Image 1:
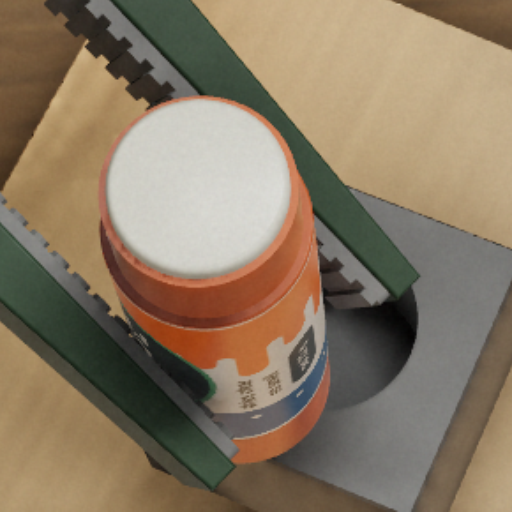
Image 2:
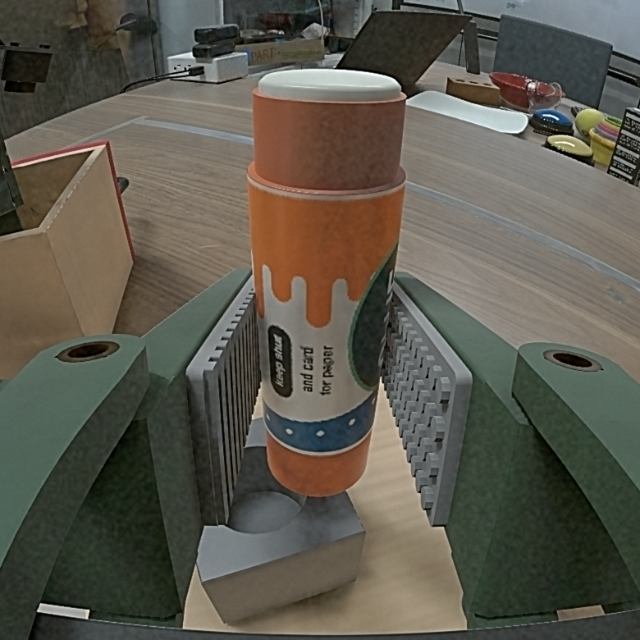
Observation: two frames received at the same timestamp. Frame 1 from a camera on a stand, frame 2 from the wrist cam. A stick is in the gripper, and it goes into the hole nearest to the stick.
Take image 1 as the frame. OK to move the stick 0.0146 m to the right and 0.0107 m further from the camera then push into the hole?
No. Tilt the stick's top 4° further from the camera, pivoting on its leading end. Then make that move, and push it straight in.
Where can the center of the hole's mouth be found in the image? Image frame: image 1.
(322, 319)
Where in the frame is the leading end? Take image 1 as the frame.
(242, 377)
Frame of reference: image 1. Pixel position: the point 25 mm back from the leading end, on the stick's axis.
(232, 334)
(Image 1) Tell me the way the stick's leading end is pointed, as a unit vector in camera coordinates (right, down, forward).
[0.05, 0.32, 0.94]
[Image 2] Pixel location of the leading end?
(317, 456)
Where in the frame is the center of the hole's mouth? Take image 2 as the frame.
(256, 487)
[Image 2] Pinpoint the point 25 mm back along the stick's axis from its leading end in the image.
(319, 389)
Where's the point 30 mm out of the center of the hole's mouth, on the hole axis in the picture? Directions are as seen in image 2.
(245, 423)
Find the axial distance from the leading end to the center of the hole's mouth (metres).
0.0142
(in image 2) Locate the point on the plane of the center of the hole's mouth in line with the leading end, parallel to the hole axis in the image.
(317, 483)
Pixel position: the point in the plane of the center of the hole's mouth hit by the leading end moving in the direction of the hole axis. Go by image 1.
(250, 404)
